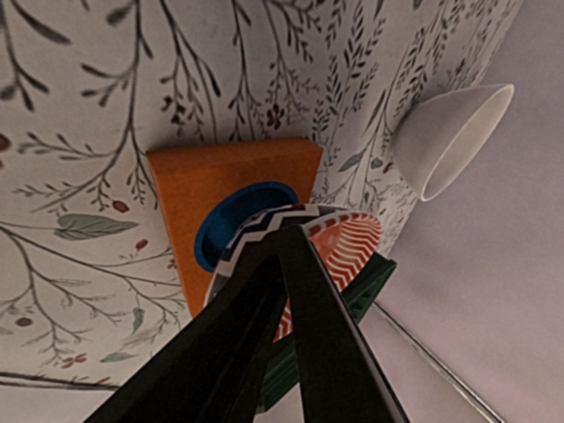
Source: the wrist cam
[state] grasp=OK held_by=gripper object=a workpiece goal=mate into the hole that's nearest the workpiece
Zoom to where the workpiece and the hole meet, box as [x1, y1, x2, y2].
[150, 120, 360, 330]
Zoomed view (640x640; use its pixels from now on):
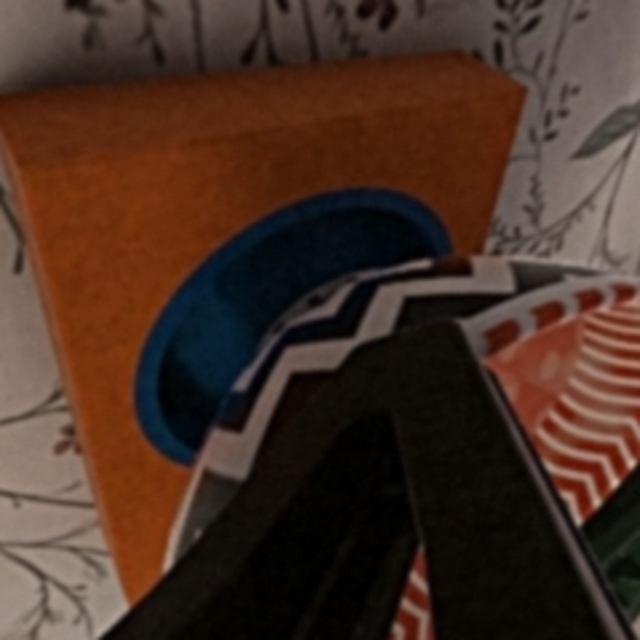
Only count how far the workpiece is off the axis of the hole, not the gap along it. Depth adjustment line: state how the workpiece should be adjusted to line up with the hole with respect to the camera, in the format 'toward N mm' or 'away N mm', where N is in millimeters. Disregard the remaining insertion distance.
toward 4 mm
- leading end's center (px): [342, 349]
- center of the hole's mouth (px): [315, 343]
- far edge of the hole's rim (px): [365, 404]
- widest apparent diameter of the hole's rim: 324 px
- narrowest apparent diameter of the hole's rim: 196 px
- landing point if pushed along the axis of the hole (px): [335, 340]
